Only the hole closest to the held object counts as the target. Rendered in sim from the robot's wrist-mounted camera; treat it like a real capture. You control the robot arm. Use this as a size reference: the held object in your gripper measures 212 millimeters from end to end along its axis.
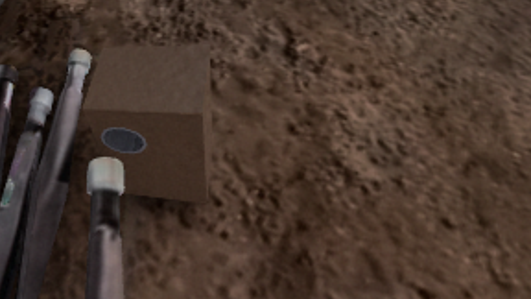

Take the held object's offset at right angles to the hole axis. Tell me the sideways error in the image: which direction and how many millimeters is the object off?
Left, 6.1 mm
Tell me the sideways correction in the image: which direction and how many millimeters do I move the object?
Right, 6.1 mm
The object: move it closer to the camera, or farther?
Closer
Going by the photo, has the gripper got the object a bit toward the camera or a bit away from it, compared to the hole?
A bit away from the camera, 9.3 mm.
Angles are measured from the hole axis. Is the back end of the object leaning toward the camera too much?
Yes
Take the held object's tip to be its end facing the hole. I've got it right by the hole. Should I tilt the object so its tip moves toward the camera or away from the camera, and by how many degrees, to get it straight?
Tip toward the camera, 7°
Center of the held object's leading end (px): x=105, y=164
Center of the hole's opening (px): x=123, y=141
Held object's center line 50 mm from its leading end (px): x=104, y=253
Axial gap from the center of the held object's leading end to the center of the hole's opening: 12.4 mm
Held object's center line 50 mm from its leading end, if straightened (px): x=81, y=253
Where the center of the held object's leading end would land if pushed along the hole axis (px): x=110, y=146
